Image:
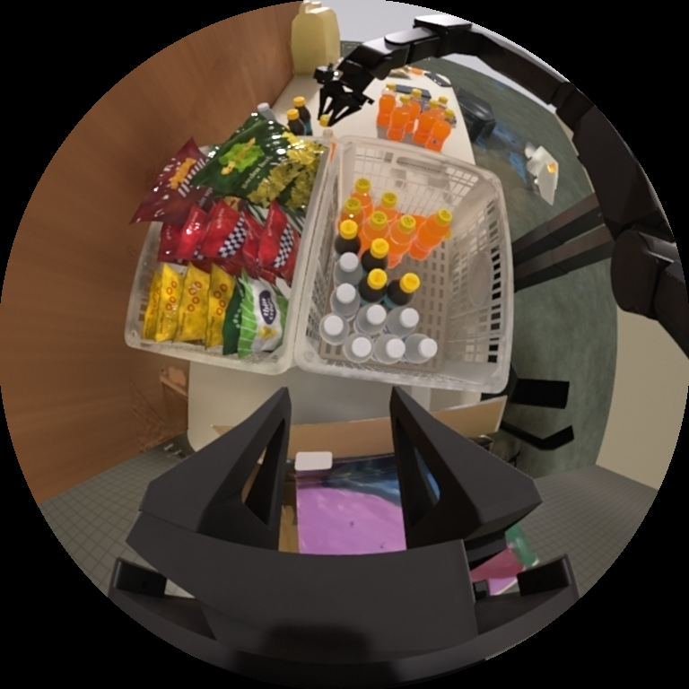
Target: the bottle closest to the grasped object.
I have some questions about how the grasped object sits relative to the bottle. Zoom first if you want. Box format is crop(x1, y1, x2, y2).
crop(280, 100, 380, 200)
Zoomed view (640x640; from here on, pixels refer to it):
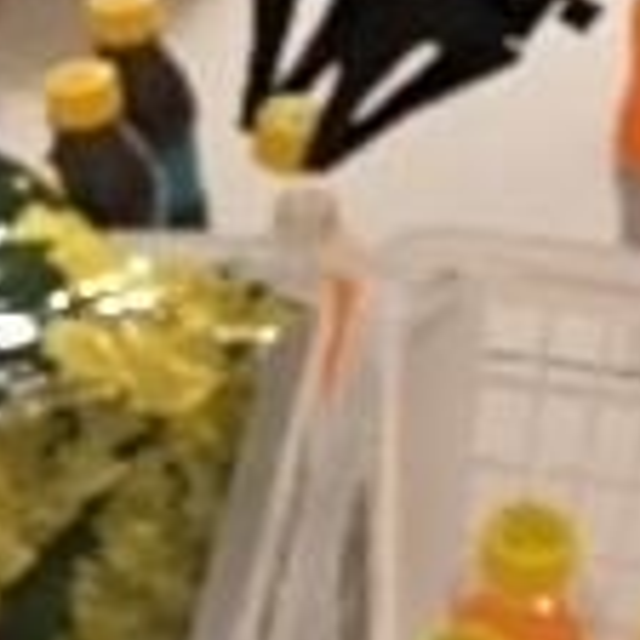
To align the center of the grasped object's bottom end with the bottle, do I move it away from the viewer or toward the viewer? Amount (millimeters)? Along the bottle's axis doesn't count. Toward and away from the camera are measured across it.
Unclear from this view: somewhere between 8.0 mm toward and 8.0 mm away. A closer look or another angle would help.
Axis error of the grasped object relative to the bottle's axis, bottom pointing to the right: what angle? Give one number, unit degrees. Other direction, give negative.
-11.6
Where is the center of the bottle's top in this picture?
(305, 203)
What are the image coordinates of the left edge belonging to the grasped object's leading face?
(249, 153)
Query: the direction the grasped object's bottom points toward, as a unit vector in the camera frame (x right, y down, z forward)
[-0.22, 0.06, 0.97]
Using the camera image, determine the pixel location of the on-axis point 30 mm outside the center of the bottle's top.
(302, 140)
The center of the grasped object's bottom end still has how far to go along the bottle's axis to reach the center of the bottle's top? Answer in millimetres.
Hard to tell from this far: roughly 7 to 68 mm. A closer look would settle it.
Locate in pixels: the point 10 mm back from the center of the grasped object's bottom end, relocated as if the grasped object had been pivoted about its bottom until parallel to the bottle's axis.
(290, 135)
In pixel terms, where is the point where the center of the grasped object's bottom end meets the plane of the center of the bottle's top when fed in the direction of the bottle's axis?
(294, 210)
